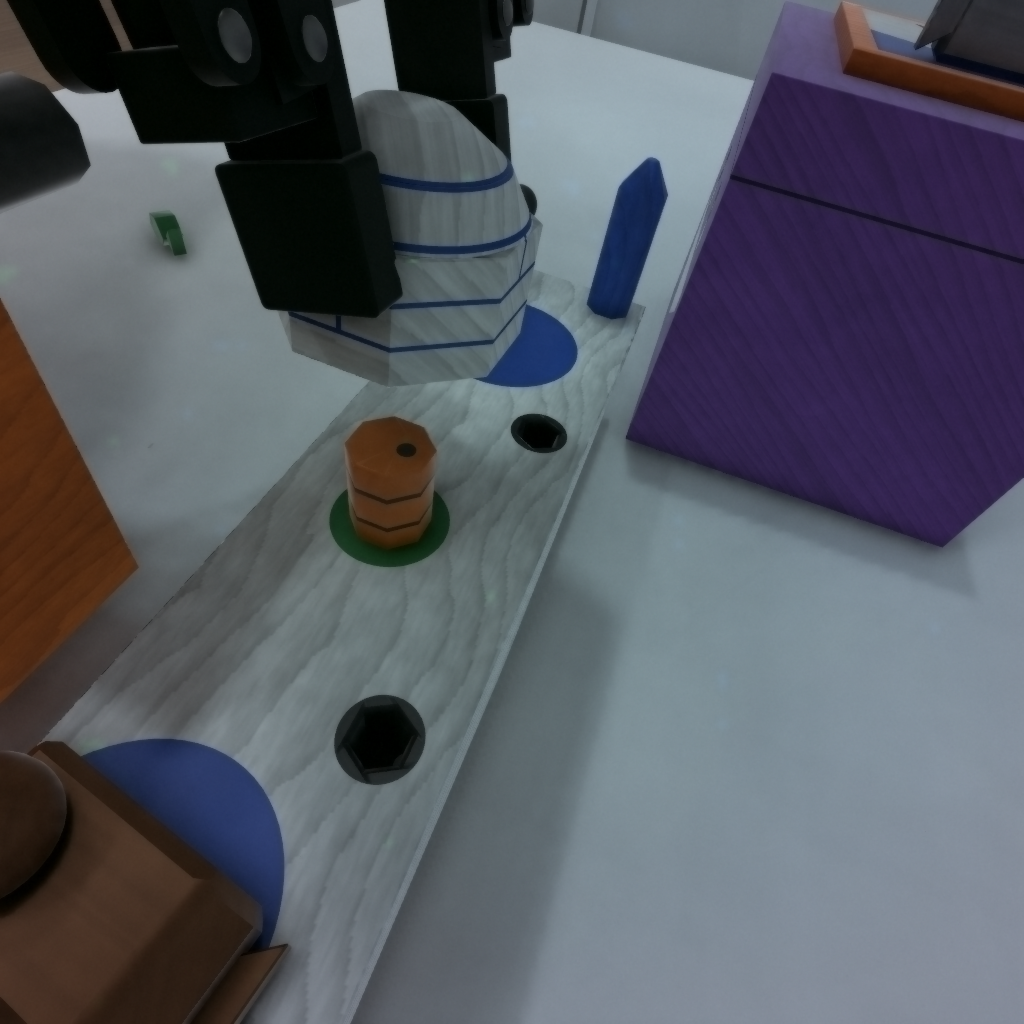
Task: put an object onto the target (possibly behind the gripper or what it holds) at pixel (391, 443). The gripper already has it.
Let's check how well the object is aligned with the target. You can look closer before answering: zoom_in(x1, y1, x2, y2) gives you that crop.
zoom_in(200, 90, 700, 590)
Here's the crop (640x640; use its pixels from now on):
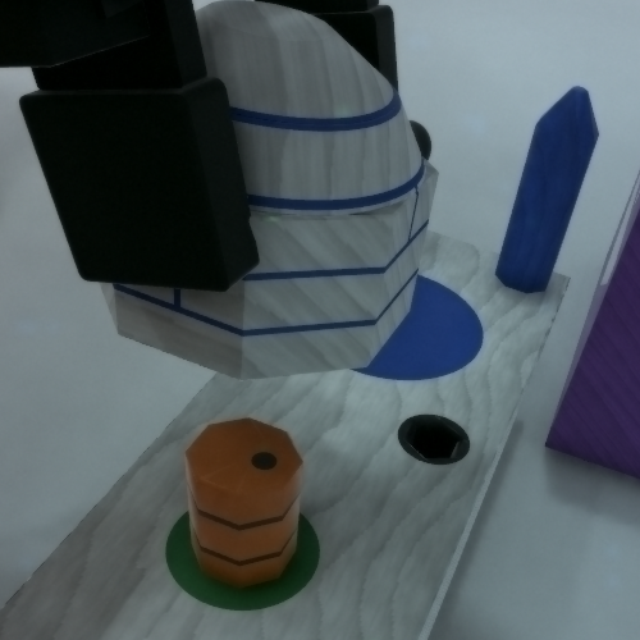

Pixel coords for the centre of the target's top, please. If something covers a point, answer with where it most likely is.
(245, 452)

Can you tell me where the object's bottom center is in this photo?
(256, 291)

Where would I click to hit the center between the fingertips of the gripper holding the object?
(266, 200)

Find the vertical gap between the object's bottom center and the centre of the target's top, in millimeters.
17.3 mm

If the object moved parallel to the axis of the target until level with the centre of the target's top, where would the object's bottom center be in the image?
(254, 394)

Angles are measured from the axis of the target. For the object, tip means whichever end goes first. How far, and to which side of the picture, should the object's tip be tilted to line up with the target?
2° to the right

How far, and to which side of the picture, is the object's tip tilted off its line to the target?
2° to the left

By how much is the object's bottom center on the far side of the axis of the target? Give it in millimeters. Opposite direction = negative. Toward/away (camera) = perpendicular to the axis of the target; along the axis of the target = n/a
12.6

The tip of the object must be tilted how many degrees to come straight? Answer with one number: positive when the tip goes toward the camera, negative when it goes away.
-3°

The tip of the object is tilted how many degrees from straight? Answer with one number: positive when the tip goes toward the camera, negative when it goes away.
+3°

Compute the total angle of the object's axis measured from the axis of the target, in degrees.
4°
